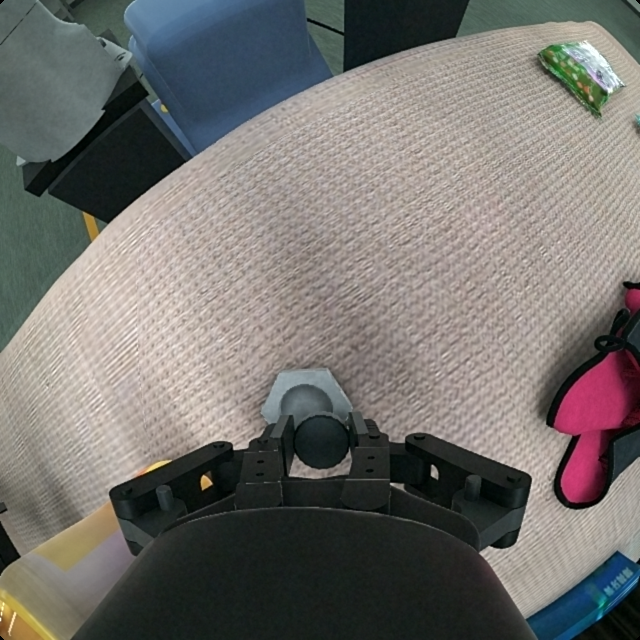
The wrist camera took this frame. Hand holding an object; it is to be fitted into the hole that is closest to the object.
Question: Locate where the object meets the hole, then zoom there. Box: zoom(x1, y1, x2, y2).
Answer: zoom(240, 340, 390, 490)
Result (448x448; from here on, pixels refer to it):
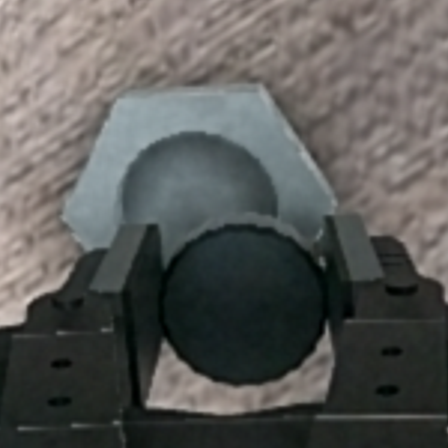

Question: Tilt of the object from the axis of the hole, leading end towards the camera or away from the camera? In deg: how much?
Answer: away, 7 degrees

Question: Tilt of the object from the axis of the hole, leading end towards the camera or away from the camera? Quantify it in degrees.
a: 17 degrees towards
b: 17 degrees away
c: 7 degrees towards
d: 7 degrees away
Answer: d

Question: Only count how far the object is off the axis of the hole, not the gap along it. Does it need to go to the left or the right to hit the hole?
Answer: left

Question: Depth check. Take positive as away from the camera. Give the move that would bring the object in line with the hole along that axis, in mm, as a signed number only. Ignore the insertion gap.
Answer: -9

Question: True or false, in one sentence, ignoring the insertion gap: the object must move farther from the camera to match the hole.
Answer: False, it must not move farther from the camera.
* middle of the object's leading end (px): (245, 291)
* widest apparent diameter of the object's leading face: 164 px
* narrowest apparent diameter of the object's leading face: 155 px
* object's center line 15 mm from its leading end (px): (243, 308)
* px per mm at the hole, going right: 4.8
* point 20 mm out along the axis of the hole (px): (186, 238)
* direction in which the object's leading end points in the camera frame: [0.03, 0.17, 0.99]

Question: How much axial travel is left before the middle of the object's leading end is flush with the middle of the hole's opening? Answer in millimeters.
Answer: Hard to tell when looking along the axis: probably 11 to 32 mm. A side view would help.
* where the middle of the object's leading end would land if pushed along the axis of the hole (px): (248, 266)
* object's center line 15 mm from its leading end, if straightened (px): (242, 318)
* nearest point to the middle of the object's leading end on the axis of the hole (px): (188, 233)
